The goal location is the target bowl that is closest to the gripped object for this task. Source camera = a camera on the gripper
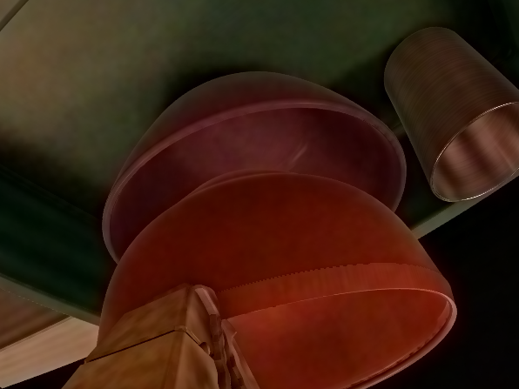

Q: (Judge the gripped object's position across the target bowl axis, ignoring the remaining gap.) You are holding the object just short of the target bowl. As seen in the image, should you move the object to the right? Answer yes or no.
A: Yes

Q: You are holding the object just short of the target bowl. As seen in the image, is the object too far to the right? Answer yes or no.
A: No

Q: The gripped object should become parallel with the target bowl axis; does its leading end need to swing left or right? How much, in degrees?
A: 0°

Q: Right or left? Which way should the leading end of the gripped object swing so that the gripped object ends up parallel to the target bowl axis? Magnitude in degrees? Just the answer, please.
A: 0°

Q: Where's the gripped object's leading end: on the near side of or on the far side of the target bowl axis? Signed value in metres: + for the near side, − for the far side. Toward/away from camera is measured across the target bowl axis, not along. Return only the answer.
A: 0.0164

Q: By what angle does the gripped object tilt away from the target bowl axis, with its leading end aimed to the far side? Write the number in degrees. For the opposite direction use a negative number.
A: -1
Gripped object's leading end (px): [244, 212]
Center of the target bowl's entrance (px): [261, 224]
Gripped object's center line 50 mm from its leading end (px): [267, 307]
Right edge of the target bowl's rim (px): [401, 184]
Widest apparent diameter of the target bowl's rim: 299 px
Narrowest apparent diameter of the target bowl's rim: 177 px
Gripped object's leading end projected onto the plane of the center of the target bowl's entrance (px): [243, 209]
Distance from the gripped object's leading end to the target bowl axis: 0.0176 m
